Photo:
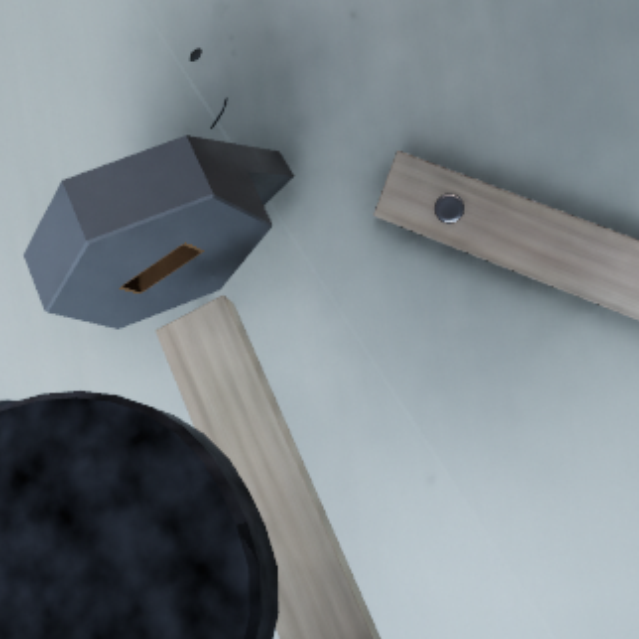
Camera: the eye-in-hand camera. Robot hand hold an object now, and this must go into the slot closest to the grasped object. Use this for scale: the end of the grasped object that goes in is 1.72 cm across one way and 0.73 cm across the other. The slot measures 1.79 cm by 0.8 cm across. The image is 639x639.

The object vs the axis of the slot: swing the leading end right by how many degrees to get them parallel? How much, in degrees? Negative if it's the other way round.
0

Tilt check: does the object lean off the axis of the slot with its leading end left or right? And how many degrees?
0°

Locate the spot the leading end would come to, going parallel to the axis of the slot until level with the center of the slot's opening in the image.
(169, 259)

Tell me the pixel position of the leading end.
(194, 316)

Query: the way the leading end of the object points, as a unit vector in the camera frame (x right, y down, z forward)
[-0.38, -0.87, 0.32]

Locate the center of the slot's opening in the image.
(161, 269)

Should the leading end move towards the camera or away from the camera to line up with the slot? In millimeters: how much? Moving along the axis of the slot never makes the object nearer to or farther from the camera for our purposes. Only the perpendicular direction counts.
3 mm away

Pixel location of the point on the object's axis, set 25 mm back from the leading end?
(237, 417)

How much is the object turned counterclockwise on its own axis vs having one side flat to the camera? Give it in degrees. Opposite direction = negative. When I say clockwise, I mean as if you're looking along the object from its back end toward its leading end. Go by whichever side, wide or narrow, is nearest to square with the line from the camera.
13

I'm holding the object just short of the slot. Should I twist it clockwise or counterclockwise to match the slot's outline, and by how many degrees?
Counterclockwise, 11 degrees.

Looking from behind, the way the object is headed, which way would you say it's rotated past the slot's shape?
Clockwise.

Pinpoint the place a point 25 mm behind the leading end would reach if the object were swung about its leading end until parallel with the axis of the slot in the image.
(238, 417)

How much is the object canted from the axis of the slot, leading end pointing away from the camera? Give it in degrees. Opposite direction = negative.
0
